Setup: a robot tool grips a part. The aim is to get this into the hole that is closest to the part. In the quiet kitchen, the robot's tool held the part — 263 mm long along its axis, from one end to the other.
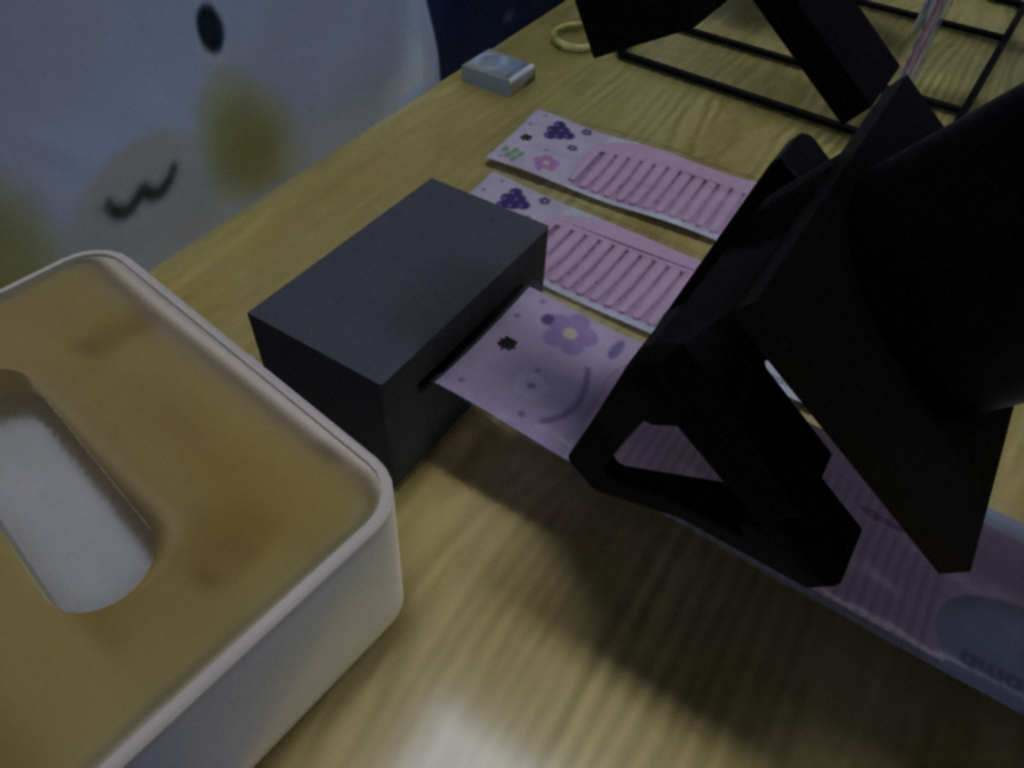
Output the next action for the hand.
Move the part 3.3 mm down in the image and 3.5 mm away from the camera. Then push it straight in.
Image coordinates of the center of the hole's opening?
(473, 334)
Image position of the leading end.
(482, 328)
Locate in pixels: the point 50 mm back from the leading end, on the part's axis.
(608, 390)
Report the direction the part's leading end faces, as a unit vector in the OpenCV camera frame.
[-0.84, -0.43, 0.32]
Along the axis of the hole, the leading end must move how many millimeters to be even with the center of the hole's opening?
3.7 mm
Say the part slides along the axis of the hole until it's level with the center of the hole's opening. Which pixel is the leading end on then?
(474, 324)
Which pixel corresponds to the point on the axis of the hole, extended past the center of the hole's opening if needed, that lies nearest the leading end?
(482, 338)
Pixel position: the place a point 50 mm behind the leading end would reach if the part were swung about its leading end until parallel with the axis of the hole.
(608, 389)
